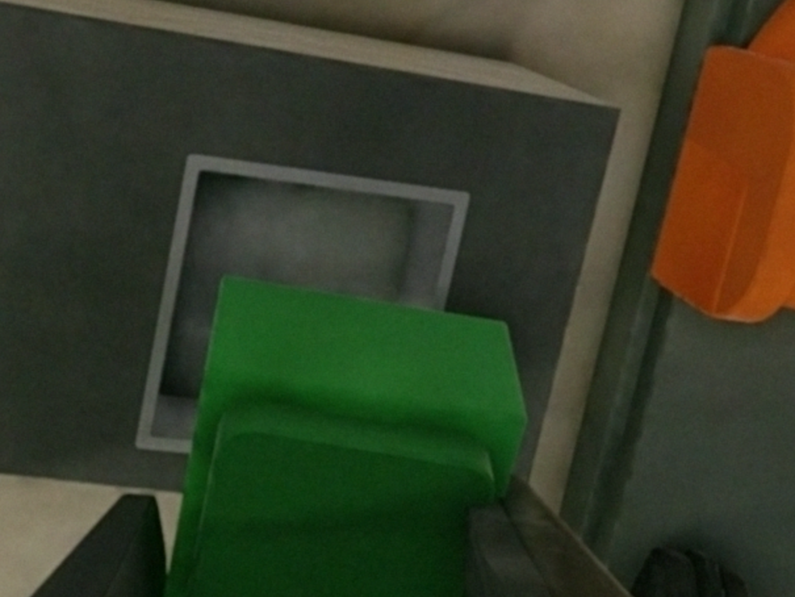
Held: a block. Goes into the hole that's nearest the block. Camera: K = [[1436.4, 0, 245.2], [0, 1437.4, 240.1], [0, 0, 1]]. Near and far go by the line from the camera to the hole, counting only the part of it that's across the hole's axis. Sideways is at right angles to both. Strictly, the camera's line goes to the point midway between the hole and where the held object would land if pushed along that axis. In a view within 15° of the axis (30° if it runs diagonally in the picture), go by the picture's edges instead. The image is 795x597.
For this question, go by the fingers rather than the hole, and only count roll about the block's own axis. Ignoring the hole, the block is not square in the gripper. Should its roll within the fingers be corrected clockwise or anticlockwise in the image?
Anticlockwise
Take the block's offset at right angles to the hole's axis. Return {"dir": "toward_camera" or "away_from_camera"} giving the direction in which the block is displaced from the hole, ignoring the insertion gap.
{"dir": "away_from_camera"}
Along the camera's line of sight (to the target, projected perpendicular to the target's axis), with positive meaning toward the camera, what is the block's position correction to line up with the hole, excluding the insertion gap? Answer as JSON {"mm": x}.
{"mm": 5}
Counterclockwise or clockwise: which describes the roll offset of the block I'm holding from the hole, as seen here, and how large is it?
Counterclockwise, 1.6°.
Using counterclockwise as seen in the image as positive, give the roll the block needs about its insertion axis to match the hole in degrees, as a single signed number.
-1.6
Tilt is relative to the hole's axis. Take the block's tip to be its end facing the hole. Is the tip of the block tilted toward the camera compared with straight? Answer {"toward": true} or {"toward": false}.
{"toward": true}
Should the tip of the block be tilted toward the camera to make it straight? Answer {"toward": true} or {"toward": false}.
{"toward": false}
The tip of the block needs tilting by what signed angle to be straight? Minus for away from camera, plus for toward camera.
-2.8°
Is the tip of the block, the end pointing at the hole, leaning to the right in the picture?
Yes
